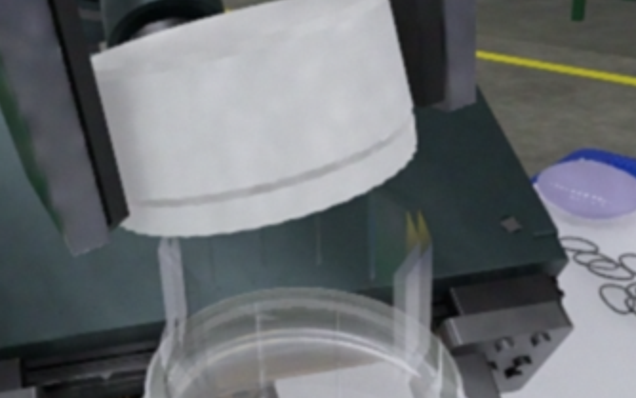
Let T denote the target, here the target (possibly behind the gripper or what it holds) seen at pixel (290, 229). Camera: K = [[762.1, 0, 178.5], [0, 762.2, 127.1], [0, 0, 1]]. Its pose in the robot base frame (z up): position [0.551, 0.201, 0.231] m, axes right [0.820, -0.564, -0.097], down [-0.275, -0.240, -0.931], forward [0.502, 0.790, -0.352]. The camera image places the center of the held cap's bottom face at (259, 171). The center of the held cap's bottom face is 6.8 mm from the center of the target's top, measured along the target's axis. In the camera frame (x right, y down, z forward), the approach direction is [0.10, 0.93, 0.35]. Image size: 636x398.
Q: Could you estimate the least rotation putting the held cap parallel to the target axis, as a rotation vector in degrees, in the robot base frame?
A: [12, 3, 0]

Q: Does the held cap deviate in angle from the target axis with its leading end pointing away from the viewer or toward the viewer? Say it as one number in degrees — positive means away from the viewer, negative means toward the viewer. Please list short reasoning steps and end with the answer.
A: Leading end at (259, 171)
10 mm back along its center line: (240, 94)
If it were straight, that would be at (254, 95)
The difference has a component of 3.2 px away from the viewer
At about 2.65 px/mm, that's 3.2 / 2.65 = 1.2 mm
Its rear end leans asin(1.2 / 10) = 7° that way, so its leading end points toward the viewer
Answer: -7

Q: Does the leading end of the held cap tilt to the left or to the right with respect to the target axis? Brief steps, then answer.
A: Leading end at (259, 171)
10 mm back along its center line: (240, 94)
If it were straight, that would be at (254, 95)
The difference has a component of 14.4 px to the left
At about 8.31 px/mm, that's 14.4 / 8.31 = 1.7 mm
Its rear end leans asin(1.7 / 10) = 10° that way, so its leading end points to the right
Answer: Right

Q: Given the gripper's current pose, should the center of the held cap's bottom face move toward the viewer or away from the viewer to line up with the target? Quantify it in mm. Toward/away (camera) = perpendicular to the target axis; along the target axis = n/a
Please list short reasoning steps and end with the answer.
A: Leading end at (259, 171), target at (290, 229)
Gap along the axis ≈ 6.8 mm
Pushed straight on, it lands at (262, 219)
Its miss has a component of 10.7 px away from the viewer
Scale that way ≈ 3.81 px/mm
Offset = 10.7 / 3.81 = 2.8 mm
Answer: Toward, 2.8 mm

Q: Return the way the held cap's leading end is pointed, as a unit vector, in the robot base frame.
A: [0.06, -0.20, -0.98]

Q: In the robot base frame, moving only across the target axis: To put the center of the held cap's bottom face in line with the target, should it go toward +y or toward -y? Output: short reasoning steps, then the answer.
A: Move to the right ≈ 3.5 mm, along [0.77, -0.64, 0.00]
Move away from the viewer ≈ -2.8 mm, along [0.64, 0.77, 0.00]
y: 3.5 × -0.64 + -2.8 × 0.77 = -4.4 mm
Answer: -y
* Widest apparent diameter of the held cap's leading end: 315 px
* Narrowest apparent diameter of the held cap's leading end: 93 px
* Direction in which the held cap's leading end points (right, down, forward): [0.26, 0.94, 0.21]
